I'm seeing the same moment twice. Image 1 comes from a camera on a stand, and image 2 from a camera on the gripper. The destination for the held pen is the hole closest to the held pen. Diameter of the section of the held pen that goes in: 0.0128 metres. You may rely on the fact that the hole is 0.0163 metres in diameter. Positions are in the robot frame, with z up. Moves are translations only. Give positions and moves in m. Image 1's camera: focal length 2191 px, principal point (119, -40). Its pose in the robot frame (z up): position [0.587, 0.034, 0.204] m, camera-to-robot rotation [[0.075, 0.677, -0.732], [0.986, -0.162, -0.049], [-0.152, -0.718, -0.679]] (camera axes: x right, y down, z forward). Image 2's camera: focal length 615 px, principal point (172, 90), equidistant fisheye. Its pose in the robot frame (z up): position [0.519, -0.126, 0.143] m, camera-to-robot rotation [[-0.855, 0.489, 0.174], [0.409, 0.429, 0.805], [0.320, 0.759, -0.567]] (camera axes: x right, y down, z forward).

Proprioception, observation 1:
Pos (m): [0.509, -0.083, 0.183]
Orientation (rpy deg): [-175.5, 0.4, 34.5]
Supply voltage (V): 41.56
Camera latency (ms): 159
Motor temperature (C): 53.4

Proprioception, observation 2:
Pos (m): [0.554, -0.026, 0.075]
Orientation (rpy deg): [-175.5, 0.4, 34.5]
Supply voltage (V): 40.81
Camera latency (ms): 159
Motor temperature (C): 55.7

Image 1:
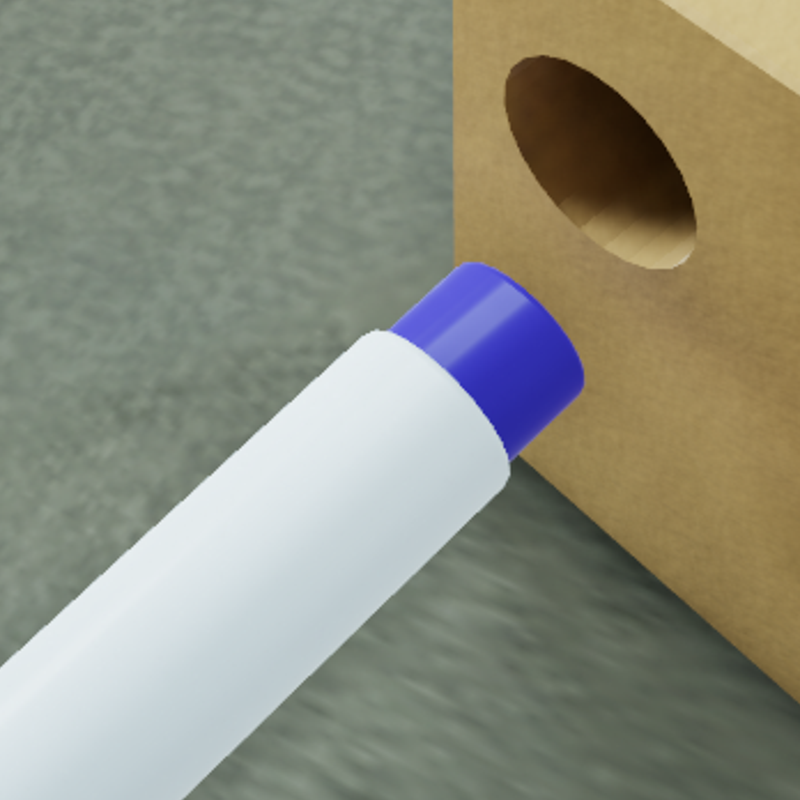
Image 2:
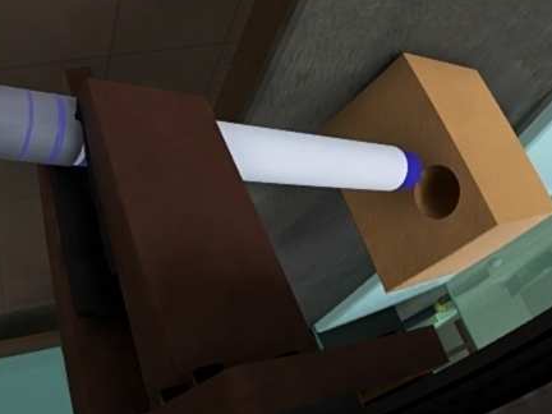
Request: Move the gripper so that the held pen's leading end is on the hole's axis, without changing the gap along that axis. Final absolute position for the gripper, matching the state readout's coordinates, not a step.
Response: [0.553, -0.026, 0.084]
